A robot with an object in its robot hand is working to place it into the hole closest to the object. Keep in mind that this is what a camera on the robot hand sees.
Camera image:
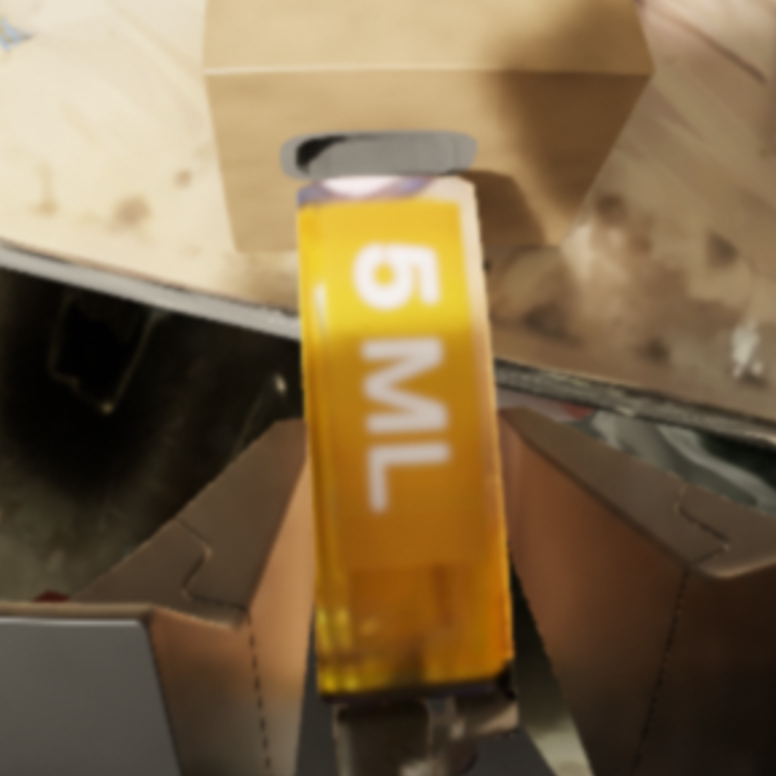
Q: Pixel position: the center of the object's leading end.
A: [384, 189]

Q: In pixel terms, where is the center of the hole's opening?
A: [378, 156]

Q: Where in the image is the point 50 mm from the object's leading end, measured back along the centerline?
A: [408, 538]

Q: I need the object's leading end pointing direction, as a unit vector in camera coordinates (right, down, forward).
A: [-0.05, -0.96, 0.27]

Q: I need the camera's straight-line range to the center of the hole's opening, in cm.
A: 14.0 cm

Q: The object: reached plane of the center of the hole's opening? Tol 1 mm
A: No

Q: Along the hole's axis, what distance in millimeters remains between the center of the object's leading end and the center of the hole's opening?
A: 13 mm

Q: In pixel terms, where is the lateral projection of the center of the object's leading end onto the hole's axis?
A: [384, 226]

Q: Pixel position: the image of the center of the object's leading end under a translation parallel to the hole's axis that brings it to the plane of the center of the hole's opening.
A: [378, 117]

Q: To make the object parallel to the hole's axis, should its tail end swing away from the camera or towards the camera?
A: Towards

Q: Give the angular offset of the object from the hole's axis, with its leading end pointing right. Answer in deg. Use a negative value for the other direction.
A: 0

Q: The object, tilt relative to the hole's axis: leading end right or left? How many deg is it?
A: 0 deg

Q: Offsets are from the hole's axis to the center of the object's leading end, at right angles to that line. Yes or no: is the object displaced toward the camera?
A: Yes

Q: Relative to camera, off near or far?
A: Near
